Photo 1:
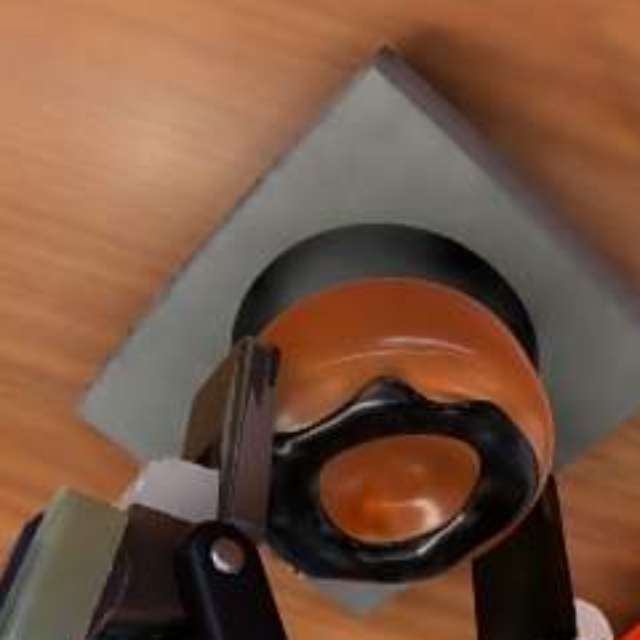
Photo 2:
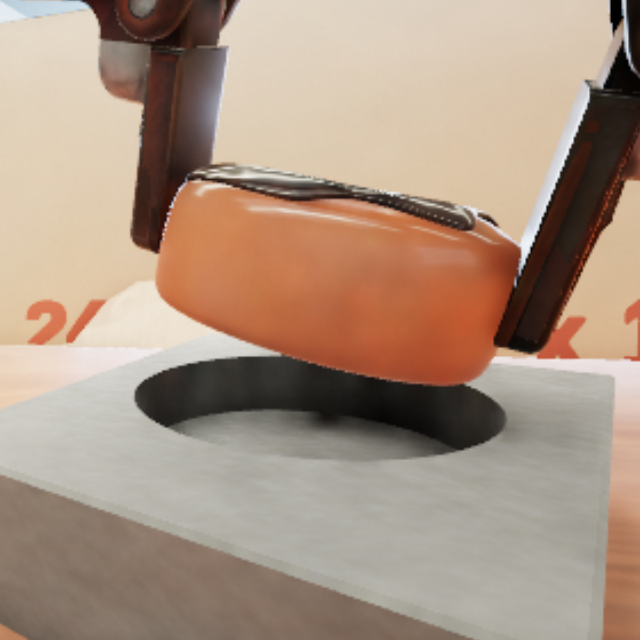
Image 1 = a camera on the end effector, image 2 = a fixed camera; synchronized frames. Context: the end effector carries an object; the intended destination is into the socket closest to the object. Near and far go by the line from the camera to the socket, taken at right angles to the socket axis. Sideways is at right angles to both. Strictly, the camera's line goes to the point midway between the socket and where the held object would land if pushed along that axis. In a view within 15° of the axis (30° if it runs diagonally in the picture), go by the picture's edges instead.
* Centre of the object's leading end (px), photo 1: [377, 404]
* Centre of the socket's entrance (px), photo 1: [382, 370]
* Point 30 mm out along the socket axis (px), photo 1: [368, 454]
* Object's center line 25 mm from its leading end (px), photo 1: [399, 491]
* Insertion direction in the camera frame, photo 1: [-0.01, -0.55, 0.84]
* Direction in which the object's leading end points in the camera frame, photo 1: [-0.24, -0.62, 0.75]
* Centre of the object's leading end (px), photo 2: [304, 327]
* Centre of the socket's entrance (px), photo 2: [302, 394]
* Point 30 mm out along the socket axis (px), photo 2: [305, 238]
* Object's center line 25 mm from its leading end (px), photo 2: [344, 196]
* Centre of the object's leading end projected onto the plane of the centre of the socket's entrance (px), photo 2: [303, 394]
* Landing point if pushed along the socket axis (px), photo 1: [383, 370]
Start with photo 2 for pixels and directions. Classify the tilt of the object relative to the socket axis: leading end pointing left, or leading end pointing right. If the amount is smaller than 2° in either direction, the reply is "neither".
Left
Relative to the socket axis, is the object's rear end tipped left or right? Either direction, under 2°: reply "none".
Right
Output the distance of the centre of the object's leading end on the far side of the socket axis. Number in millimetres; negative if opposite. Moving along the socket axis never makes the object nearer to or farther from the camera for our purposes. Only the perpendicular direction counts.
0.1
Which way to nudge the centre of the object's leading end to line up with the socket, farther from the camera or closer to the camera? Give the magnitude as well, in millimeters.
Closer, 0.1 mm
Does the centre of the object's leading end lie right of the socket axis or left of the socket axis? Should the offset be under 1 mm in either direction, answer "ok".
ok
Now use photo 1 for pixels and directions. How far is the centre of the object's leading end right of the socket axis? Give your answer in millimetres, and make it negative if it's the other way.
0.2
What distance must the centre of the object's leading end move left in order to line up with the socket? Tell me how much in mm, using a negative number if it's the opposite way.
0.2
